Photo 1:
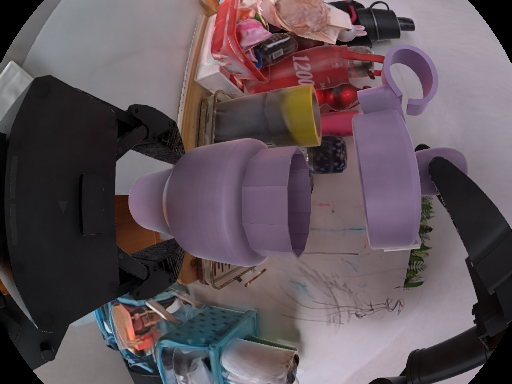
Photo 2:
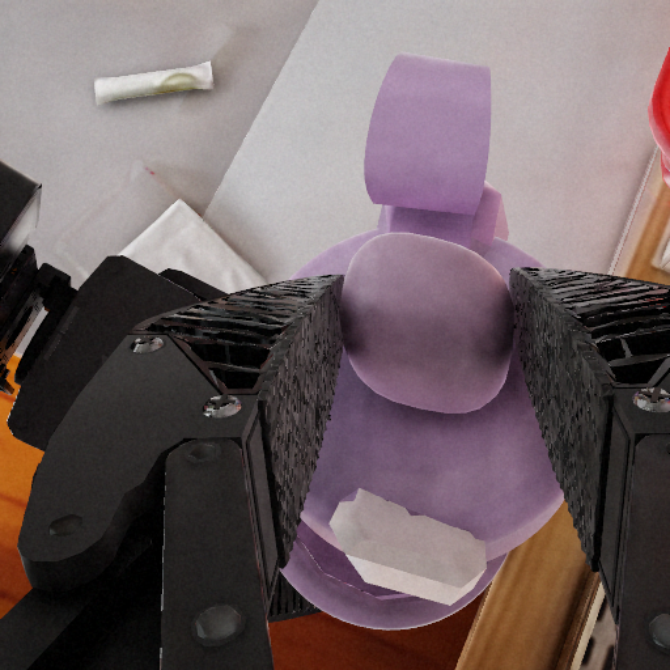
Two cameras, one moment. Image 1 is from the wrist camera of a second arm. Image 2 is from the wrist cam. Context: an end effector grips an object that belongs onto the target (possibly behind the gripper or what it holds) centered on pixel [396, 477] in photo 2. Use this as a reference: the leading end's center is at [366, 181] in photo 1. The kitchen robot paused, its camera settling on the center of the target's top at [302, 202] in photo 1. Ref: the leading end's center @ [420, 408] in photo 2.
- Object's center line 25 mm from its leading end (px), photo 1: [405, 175]
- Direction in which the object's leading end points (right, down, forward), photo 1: [-0.79, 0.12, 0.59]
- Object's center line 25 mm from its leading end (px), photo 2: [417, 367]
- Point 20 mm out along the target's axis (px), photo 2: [402, 468]
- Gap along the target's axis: 42 mm
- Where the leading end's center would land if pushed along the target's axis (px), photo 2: [404, 436]
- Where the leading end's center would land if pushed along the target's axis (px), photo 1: [301, 183]
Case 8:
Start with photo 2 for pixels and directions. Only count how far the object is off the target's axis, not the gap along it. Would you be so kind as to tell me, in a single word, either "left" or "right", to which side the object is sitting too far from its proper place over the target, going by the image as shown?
right
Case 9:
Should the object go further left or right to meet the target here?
left
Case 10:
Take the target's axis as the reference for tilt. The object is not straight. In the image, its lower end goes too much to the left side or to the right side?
right
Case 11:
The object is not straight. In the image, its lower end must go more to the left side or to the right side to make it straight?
left
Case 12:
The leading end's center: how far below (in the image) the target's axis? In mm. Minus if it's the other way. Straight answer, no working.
-12
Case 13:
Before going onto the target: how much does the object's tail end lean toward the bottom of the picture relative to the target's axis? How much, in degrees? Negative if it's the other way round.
-10
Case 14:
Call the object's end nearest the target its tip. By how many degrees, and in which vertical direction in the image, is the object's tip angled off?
10° down
